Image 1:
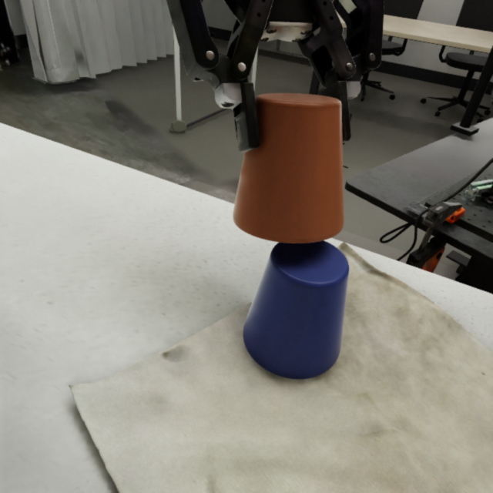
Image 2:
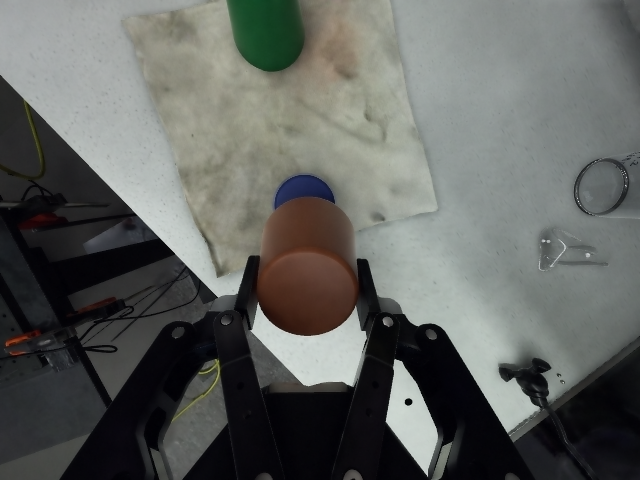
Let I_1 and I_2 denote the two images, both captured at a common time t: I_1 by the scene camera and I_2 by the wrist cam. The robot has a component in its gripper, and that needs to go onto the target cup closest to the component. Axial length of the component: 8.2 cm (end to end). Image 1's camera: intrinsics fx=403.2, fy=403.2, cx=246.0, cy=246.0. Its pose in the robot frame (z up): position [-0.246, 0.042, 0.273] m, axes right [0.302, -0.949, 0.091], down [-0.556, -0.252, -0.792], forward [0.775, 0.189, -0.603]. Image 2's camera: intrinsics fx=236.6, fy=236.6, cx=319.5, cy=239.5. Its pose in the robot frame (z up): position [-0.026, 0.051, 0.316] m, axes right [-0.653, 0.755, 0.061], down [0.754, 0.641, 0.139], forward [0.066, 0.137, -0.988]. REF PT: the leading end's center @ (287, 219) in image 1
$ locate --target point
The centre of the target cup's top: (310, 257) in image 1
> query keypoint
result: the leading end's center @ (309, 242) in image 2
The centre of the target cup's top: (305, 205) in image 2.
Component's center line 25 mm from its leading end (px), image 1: (290, 185)
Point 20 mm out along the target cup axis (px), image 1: (316, 234)
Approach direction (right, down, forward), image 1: [-0.09, 0.79, 0.60]
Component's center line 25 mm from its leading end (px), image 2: (308, 254)
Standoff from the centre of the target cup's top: 11.7 mm
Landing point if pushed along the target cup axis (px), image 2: (308, 240)
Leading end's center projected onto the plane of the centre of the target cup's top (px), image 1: (285, 233)
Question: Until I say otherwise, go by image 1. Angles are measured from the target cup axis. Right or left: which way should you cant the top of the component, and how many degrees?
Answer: Right, 5 degrees
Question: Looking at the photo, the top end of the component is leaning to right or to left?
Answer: left
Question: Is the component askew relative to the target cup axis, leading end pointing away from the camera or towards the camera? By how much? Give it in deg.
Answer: 10 degrees towards
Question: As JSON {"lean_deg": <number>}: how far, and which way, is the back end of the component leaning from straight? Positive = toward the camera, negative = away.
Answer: {"lean_deg": -10}
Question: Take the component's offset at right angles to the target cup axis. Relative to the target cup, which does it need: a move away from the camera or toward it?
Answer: toward
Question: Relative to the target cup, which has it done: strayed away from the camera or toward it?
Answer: away
